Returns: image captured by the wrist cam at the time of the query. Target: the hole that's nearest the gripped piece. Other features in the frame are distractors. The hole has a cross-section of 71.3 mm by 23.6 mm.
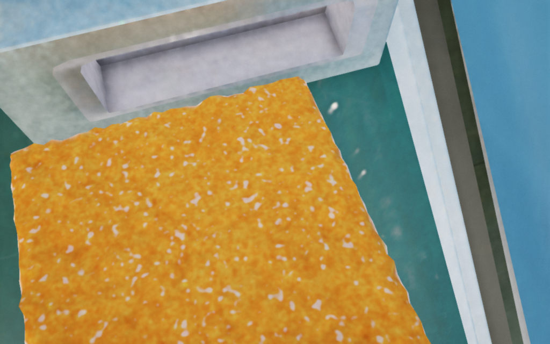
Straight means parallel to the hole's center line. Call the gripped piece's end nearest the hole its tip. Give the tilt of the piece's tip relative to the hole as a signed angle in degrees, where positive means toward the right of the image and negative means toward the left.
-2°
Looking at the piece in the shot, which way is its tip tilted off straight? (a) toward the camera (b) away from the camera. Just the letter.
b
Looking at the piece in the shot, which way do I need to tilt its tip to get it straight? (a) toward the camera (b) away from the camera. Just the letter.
a
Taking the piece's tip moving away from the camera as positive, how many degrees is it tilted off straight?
7°
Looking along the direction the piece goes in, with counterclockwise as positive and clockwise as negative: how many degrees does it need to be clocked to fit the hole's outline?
2°
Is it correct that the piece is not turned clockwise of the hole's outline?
No
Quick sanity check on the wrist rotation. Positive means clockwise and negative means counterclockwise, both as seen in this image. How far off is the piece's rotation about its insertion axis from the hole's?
2°
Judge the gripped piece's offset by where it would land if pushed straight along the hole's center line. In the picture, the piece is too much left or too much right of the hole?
Too much left
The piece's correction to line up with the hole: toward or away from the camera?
Away
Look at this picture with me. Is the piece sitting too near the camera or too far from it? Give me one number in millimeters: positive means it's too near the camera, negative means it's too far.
+2.8 mm
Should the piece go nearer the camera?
No
